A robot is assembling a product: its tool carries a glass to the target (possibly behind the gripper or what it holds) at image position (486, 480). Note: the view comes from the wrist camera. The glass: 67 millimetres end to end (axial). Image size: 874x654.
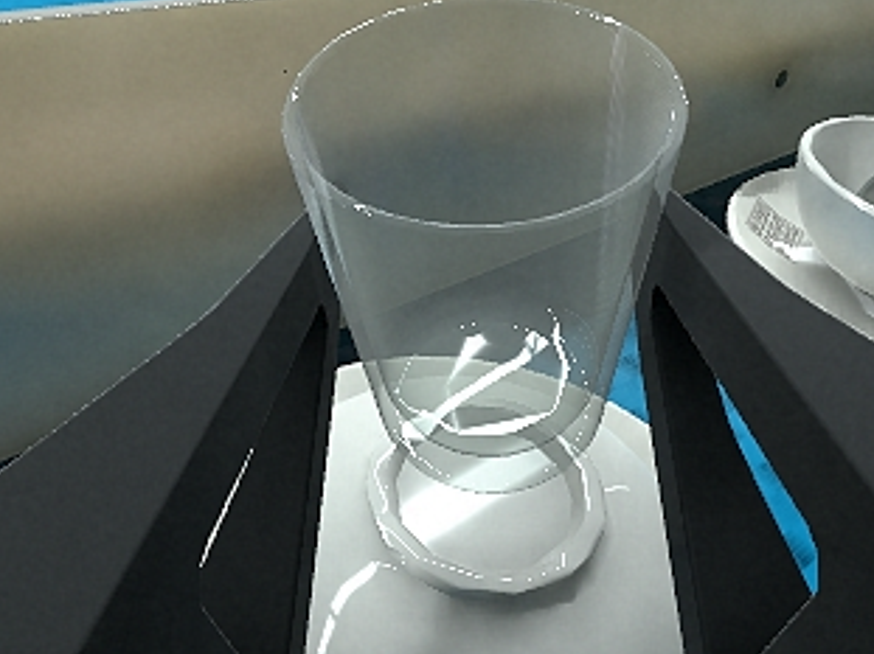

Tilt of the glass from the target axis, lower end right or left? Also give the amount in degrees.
right, 7 deg

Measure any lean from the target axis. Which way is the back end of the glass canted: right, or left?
It's canted left.

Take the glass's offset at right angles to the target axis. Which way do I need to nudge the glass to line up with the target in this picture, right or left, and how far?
Right, 2.5 mm

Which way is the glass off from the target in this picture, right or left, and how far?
Left, 2.5 mm

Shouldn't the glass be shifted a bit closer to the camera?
Yes

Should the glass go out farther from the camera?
No

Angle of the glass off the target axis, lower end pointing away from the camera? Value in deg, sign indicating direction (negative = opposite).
+13

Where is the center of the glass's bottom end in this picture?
(490, 397)

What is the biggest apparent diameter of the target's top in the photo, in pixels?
244 px

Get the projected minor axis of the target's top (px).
195 px

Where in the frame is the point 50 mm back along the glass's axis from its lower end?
(485, 194)

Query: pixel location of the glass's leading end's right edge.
(598, 414)

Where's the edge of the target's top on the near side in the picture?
(465, 591)

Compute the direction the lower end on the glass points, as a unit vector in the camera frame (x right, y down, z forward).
[0.06, 0.68, 0.73]

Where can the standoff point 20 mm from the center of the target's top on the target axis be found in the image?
(502, 407)

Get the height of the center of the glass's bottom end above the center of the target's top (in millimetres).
15.9 mm

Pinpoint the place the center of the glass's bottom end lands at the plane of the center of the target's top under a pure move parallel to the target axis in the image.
(479, 454)

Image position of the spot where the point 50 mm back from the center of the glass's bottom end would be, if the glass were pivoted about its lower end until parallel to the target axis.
(537, 156)
